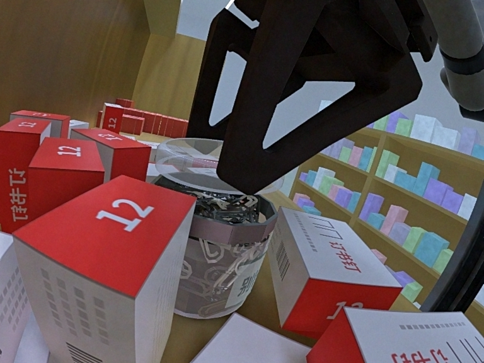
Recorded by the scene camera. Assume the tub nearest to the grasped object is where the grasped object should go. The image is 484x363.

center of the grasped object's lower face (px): (219, 170)
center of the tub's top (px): (215, 193)
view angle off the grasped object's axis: 74.9°
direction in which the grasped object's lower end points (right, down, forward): [-0.17, 0.94, 0.29]
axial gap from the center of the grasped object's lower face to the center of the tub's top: 6 mm
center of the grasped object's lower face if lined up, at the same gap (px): (219, 179)
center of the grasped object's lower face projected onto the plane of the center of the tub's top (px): (216, 182)

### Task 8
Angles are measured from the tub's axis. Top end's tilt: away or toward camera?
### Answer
toward

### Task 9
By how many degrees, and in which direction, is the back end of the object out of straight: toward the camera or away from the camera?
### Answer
2.2°, toward the camera

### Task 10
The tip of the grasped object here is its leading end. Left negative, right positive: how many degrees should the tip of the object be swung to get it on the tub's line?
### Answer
-6.1°

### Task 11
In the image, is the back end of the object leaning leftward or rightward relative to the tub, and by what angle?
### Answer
Leftward, 6.1°

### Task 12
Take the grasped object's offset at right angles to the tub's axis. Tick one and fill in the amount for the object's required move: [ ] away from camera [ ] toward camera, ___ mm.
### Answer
Toward camera, 15 mm

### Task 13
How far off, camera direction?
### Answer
15 mm too far from the camera.
